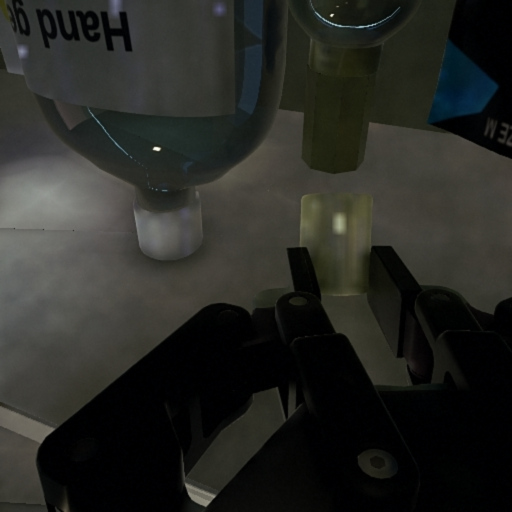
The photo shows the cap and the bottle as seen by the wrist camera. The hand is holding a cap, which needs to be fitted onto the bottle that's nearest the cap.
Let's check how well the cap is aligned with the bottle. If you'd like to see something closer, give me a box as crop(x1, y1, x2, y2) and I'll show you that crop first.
crop(210, 120, 430, 340)
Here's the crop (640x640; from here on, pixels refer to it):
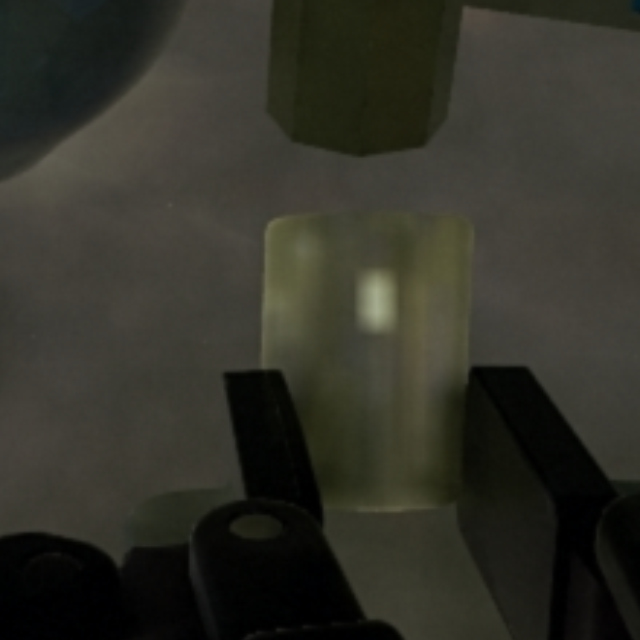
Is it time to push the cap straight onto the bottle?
No. Swing the cap's rear end 5 degrees left and 34 degrees farther from the camera, pivoting on its leading end. Shift the cap 2.7 mm left. Then guide it straight on.
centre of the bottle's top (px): [356, 114]
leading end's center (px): [368, 218]
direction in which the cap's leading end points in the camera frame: [0.01, -1.00, -0.05]
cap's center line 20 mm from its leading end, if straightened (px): [353, 351]
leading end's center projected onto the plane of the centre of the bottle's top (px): [379, 116]
